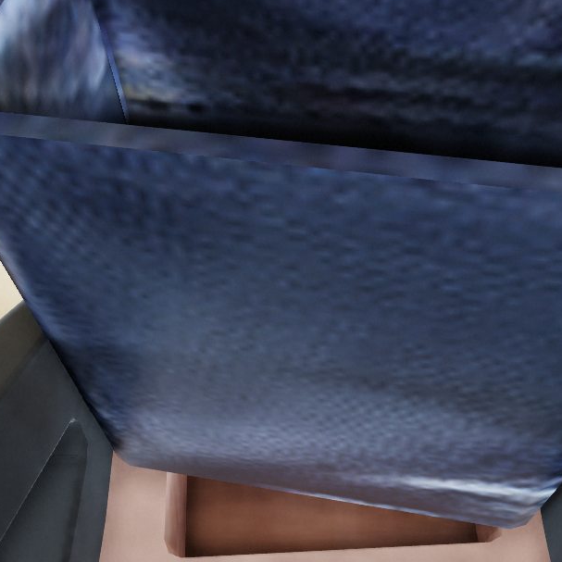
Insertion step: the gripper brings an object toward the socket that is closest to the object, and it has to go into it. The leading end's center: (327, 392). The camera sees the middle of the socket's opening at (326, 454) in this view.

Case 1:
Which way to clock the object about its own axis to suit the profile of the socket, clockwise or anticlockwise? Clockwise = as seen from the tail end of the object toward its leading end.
Anticlockwise
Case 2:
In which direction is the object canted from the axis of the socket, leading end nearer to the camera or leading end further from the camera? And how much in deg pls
Nearer, 3.5°
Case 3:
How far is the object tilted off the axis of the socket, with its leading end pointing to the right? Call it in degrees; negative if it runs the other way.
-0.6
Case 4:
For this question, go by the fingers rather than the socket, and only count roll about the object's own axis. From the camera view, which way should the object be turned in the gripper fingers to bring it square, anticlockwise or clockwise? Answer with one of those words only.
anticlockwise
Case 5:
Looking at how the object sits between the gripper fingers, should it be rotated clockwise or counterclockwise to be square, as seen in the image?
Counterclockwise
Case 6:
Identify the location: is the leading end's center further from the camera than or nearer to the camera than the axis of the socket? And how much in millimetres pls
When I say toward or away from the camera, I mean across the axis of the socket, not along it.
Further, 0.4 mm
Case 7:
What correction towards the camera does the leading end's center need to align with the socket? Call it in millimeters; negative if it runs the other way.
0.4
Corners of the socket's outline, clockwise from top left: (170, 378), (471, 361), (508, 541), (163, 558)
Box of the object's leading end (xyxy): [111, 280, 530, 535]
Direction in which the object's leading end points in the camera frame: [0.04, 0.61, 0.79]
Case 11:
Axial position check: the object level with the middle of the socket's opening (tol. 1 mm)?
No
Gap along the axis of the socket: 22.1 mm
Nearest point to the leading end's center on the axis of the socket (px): (328, 396)
